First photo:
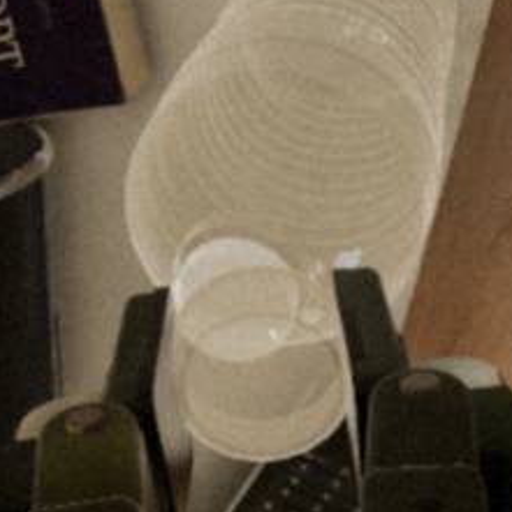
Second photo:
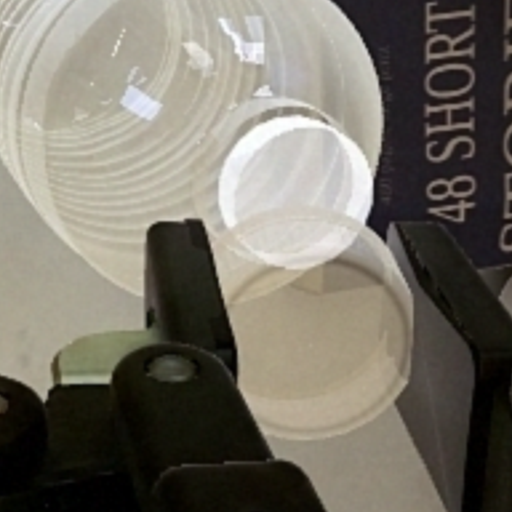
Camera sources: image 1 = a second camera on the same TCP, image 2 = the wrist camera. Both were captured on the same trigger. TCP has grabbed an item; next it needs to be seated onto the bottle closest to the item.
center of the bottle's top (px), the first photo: (230, 310)
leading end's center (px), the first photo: (261, 349)
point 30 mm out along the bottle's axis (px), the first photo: (188, 412)
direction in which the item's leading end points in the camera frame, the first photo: [0.03, -0.49, 0.87]
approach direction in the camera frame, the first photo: [0.23, -0.57, 0.79]
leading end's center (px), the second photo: (294, 305)
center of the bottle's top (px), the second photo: (304, 198)
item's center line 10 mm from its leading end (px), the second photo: (308, 341)
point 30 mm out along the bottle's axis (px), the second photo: (401, 264)
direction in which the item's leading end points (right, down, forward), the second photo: [0.01, -0.32, 0.95]
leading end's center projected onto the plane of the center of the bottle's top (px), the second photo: (232, 249)
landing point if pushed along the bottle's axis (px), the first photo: (287, 274)
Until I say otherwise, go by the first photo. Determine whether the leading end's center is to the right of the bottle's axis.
yes
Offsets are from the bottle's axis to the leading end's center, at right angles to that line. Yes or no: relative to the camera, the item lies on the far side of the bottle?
No
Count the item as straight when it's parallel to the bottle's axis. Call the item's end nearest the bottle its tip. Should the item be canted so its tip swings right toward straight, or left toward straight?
Right
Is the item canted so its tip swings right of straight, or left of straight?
Left
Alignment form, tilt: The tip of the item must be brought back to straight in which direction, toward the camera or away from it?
The tip must be brought back 10° toward the camera.
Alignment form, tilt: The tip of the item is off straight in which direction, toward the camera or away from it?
The tip is off straight by 10° away from the camera.
